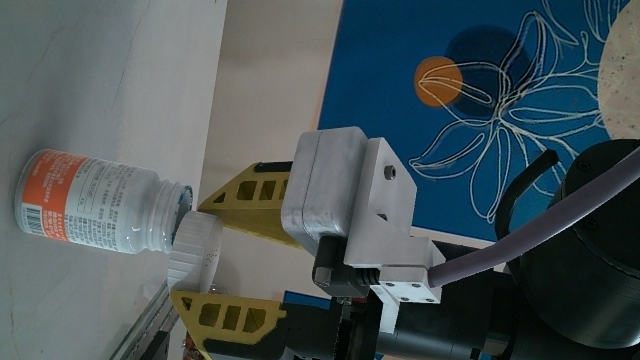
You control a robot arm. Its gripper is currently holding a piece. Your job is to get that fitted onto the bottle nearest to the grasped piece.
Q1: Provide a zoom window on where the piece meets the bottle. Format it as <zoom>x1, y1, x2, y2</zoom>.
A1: <zoom>100, 160, 300, 360</zoom>
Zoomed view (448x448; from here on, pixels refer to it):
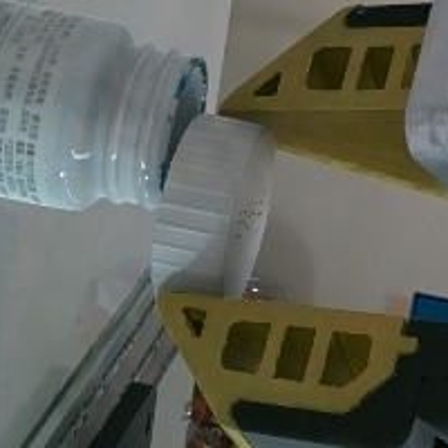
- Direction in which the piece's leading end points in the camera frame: [-0.98, -0.19, 0.05]

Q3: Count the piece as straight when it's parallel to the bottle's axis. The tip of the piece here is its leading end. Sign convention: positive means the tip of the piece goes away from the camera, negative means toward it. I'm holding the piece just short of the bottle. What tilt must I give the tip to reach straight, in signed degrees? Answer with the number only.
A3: -2.5

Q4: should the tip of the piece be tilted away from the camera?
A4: no
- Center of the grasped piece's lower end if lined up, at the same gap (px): (204, 137)

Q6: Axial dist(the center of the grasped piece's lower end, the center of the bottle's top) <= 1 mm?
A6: No
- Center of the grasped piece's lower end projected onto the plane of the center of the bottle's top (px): (164, 202)
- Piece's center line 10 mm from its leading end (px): (227, 215)
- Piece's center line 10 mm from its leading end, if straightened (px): (227, 215)
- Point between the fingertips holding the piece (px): (181, 207)
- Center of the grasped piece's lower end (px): (183, 206)

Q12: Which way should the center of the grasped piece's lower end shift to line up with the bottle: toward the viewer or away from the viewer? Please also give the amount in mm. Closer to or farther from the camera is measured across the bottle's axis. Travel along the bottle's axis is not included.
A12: Hard to tell from this view: somewhere between 3.0 mm away and 14.0 mm away. A closer look or another angle would help.
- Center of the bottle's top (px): (186, 133)
